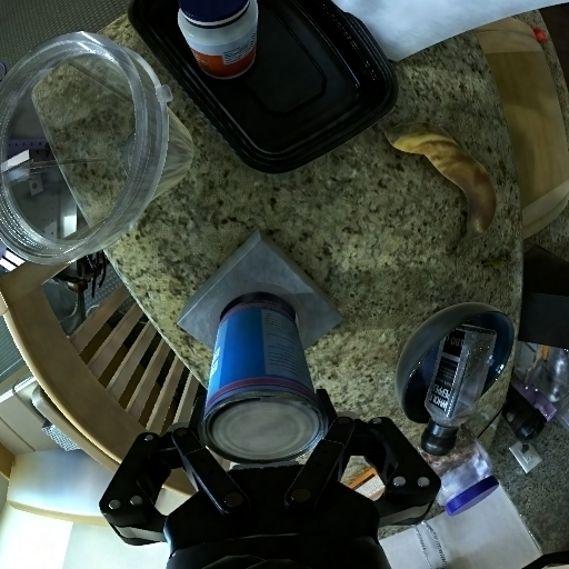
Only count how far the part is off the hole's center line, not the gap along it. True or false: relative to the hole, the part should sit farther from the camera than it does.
False
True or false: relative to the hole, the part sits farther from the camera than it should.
True
